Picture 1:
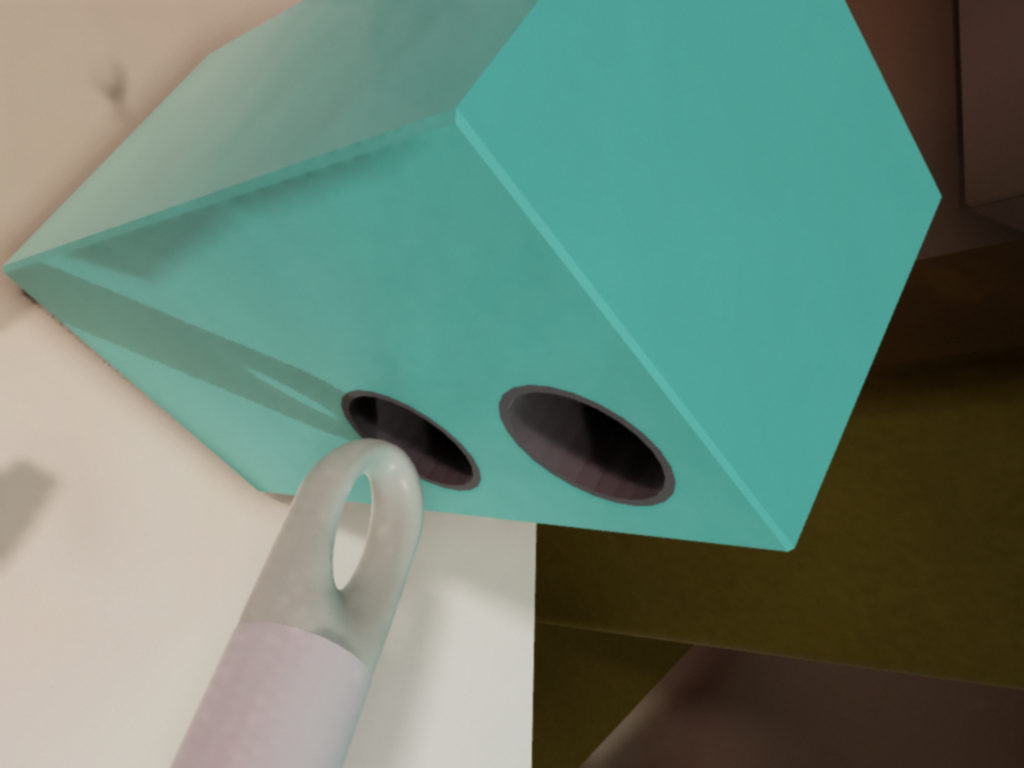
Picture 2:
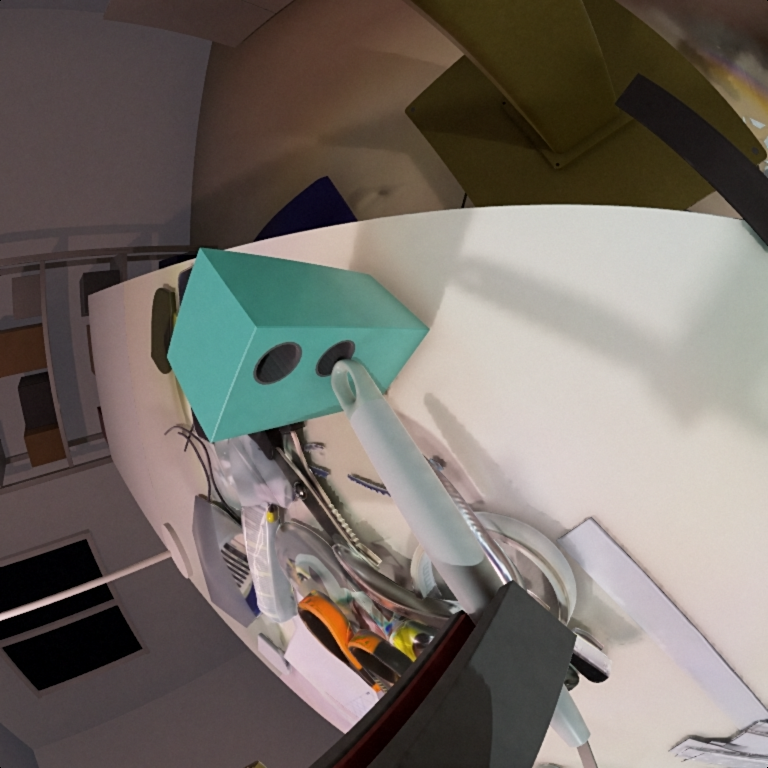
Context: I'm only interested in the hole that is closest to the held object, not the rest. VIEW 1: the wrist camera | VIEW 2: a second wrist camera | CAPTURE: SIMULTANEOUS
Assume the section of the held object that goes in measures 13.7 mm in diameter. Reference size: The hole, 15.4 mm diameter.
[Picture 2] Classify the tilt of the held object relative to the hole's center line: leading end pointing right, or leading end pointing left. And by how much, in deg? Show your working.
Leading end at [340, 364]
50 mm back along its center line: [408, 478]
If it were straight, that would be at [435, 472]
The difference has a component of 22.5 px left
At about 3.38 px/mm, that's 22.5 / 3.38 = 6.7 mm
Its rear end leans asin(6.7 / 50) = 8° that way, so its leading end points right
So: Right, 8 deg

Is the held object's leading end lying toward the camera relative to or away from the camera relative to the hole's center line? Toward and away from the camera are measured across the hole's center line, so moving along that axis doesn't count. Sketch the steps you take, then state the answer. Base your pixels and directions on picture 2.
Picture 2: leading end at [340, 364], hole at [335, 358]
Picture 1: leading end at [385, 449], hole at [410, 442]
Let g be the gap along the axis, d the offset away from picture 2's camera, and s the offset to the right in picture 2
s ≈ -0.2 mm
In picture 2 it looks 2.6 mm out along the axis: 0.87 g + 0.49 d = 2.6
In picture 1 it looks -1.8 mm across the axis (right is positive): -0.9 d + 0.44 s = -1.8
Solving: g = 1.9 mm, d = 1.9 mm
So: Away

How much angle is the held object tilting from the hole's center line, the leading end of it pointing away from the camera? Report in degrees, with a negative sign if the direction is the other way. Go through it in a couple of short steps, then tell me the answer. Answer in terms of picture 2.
If it were straight, the held object would be seen about 62° from end-on
It's seen about 47° from end-on
Its rear end leans 62 - 47 = 15° toward the camera, so its leading end points away from the camera
So: 15
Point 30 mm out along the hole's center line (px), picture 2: [390, 420]
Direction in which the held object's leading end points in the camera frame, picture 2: [-0.45, -0.66, 0.60]
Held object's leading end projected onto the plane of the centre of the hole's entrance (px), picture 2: [336, 361]
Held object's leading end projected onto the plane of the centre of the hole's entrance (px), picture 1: [395, 435]
